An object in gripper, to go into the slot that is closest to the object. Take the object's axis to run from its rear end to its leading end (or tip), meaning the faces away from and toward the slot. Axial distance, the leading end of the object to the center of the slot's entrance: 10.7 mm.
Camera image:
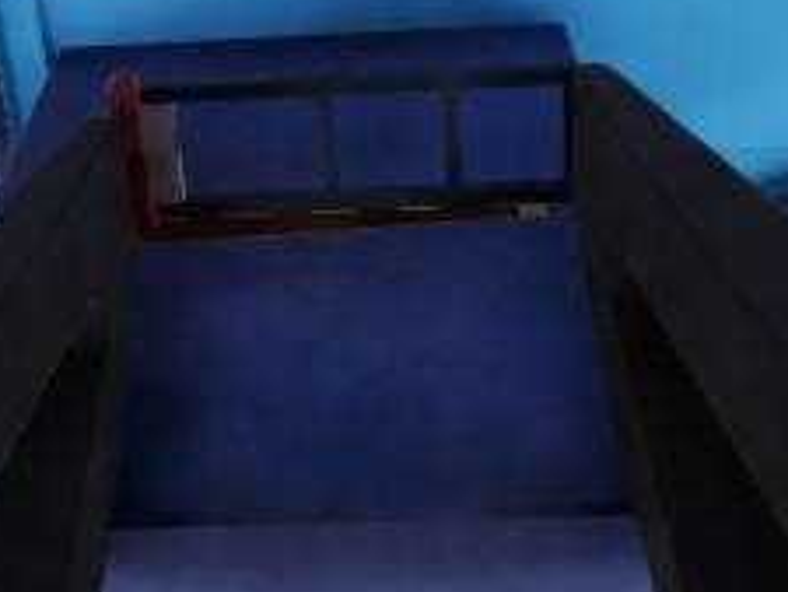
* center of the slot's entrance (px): (320, 225)
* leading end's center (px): (353, 222)
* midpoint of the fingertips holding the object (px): (348, 141)
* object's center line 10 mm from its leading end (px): (346, 129)
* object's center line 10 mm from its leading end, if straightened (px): (346, 130)
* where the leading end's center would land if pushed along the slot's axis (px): (360, 314)
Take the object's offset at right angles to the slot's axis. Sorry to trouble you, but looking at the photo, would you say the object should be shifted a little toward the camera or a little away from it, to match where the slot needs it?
away
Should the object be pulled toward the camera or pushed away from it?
pushed
